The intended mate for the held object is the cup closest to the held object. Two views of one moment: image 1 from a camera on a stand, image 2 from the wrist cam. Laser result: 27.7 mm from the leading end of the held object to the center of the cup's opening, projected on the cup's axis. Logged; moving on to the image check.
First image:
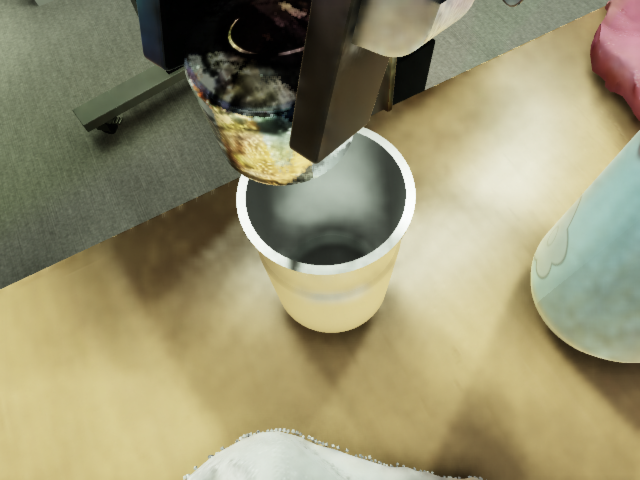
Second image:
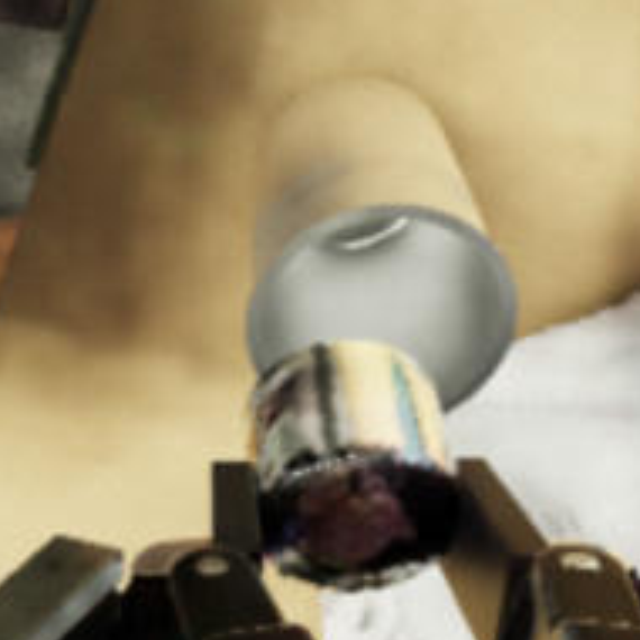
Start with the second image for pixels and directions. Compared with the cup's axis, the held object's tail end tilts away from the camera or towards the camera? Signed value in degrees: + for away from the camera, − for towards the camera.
3
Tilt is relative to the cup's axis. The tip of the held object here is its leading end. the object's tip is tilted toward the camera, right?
yes
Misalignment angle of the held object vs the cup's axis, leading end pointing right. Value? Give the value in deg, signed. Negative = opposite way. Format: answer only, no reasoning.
-1
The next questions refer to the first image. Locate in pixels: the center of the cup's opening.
(325, 192)
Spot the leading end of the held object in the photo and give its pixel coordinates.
(285, 125)
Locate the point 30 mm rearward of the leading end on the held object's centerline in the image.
(267, 38)
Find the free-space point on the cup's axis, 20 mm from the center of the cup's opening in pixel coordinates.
(322, 154)
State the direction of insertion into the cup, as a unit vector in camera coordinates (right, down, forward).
[0.05, 0.43, 0.90]
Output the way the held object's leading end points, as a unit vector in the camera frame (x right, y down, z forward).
[0.06, 0.38, 0.92]
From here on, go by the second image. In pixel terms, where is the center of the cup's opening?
(379, 328)
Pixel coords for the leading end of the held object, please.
(339, 415)
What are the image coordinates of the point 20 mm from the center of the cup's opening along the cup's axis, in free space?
(389, 383)
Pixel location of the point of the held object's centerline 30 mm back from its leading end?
(356, 530)
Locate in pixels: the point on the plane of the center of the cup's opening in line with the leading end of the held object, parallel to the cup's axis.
(330, 337)
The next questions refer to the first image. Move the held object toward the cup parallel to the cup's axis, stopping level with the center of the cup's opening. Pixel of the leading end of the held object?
(296, 181)
